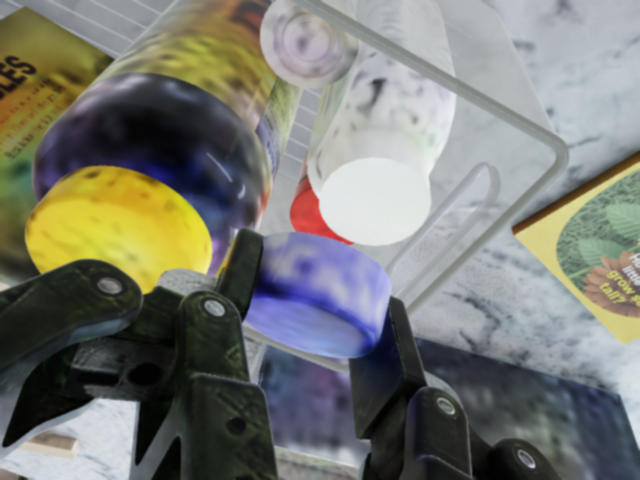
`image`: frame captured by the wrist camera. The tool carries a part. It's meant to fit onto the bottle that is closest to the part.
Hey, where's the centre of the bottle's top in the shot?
(374, 205)

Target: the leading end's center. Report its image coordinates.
(321, 271)

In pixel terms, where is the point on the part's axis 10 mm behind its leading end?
(311, 303)

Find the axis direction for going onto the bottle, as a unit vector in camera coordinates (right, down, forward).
[0.12, -0.66, 0.74]

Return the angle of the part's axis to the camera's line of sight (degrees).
65

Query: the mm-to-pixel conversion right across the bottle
3.1

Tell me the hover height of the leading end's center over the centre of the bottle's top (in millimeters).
33.4

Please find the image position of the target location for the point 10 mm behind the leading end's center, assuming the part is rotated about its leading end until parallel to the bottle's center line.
(317, 298)

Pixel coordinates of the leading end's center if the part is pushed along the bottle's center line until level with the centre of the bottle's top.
(333, 198)

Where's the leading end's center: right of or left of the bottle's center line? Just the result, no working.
left

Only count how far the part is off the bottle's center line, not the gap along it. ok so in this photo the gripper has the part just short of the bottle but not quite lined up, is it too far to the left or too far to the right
too far to the left

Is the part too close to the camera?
Yes.

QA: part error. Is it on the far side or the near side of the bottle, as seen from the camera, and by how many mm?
Near side, 1.1 mm

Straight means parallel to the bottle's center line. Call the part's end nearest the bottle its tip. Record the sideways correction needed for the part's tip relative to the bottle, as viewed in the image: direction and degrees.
Left, 9°

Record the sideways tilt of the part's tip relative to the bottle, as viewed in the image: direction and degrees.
Right, 9°

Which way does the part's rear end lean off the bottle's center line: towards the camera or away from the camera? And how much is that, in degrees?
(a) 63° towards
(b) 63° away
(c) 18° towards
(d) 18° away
d

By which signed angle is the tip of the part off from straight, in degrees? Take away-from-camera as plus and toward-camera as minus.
-18°
